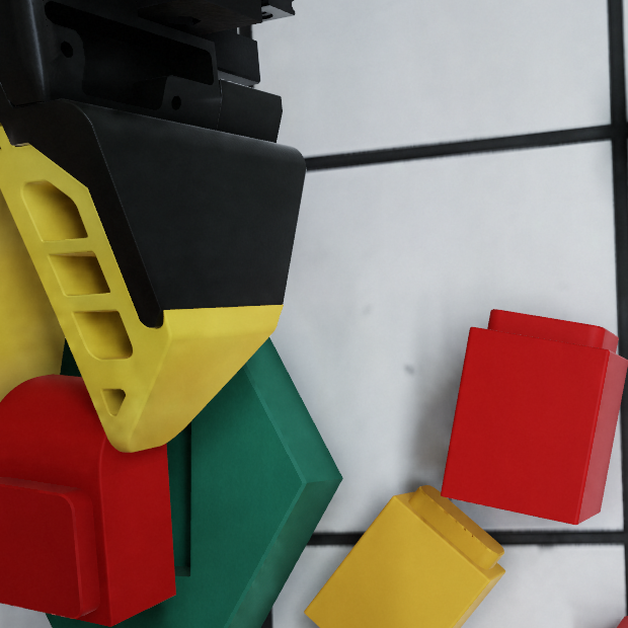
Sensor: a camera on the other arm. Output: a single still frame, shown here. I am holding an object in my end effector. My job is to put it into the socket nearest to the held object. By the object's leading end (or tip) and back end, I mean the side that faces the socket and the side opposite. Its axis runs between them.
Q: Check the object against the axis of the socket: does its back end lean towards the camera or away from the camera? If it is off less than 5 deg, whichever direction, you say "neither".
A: away
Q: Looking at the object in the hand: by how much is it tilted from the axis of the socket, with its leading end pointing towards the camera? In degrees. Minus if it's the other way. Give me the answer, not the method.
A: 9
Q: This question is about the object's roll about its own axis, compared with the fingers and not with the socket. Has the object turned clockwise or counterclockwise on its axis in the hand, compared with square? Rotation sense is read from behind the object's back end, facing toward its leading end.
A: clockwise
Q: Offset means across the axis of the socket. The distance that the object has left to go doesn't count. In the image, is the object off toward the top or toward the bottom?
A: Bottom
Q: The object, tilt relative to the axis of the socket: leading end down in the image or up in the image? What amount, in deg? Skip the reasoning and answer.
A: up, 10 deg
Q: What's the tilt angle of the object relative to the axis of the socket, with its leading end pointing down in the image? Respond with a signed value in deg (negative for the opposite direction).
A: -10
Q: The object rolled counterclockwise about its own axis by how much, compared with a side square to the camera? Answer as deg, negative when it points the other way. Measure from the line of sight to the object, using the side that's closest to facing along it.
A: -20
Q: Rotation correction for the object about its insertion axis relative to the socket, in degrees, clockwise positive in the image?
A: -4
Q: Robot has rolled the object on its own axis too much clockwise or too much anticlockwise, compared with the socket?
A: clockwise
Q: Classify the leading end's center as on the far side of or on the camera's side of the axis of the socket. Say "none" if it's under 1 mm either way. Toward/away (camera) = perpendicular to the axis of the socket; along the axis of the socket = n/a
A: camera's side
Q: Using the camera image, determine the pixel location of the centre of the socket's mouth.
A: (133, 478)
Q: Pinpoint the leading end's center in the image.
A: (114, 484)
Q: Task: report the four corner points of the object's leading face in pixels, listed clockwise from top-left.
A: (51, 373), (163, 385), (177, 595), (69, 573)
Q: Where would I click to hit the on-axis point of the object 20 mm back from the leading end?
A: (40, 507)
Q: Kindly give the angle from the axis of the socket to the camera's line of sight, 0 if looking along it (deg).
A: 36 deg
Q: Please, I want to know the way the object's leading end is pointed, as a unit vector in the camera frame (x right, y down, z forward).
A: [0.36, -0.20, 0.91]
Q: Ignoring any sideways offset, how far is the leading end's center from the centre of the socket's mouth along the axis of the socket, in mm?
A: 25.3 mm
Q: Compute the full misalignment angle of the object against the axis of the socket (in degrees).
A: 13 deg
